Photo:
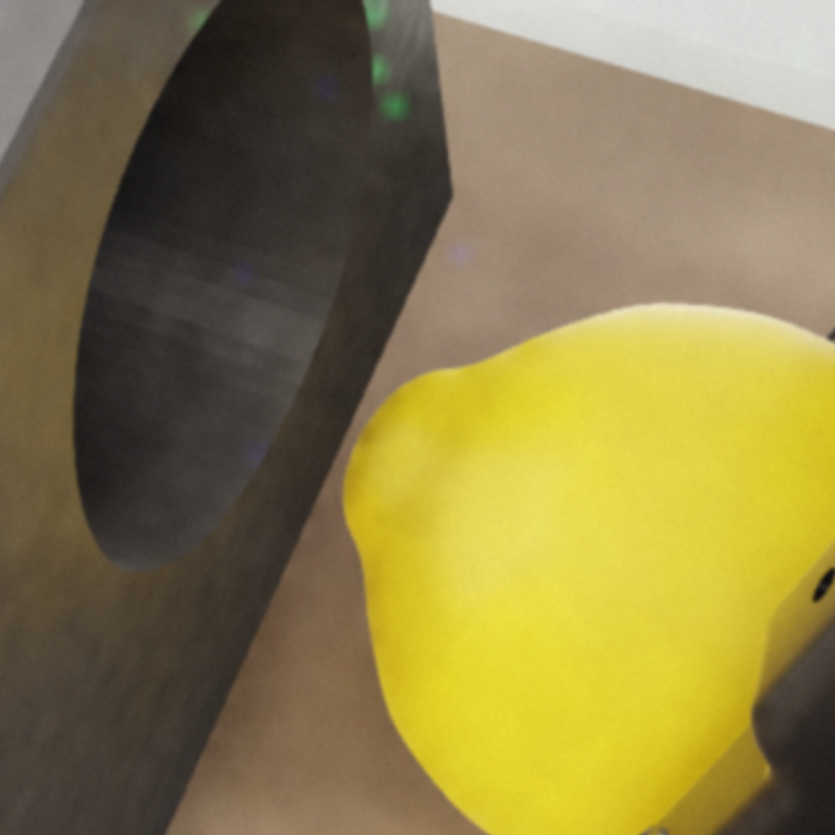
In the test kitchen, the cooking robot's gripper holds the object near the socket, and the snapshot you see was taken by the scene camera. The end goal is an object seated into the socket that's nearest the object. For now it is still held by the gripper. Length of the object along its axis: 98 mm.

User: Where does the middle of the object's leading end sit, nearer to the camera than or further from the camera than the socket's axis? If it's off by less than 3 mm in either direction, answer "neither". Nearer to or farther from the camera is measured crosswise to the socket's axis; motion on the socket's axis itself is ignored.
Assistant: further
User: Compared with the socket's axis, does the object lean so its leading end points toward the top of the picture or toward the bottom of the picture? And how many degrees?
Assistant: 10.4° up
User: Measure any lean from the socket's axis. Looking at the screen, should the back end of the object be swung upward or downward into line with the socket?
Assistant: upward
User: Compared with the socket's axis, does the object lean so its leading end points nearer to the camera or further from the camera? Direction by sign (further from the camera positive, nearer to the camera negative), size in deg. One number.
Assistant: -8.9
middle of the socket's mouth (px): (241, 283)
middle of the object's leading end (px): (361, 430)
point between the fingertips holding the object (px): (712, 719)
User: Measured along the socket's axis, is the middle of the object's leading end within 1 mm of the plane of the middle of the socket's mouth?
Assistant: no
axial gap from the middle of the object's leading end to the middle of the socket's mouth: 14 mm
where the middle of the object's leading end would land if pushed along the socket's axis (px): (247, 388)
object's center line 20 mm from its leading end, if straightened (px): (537, 494)
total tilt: 13.7°
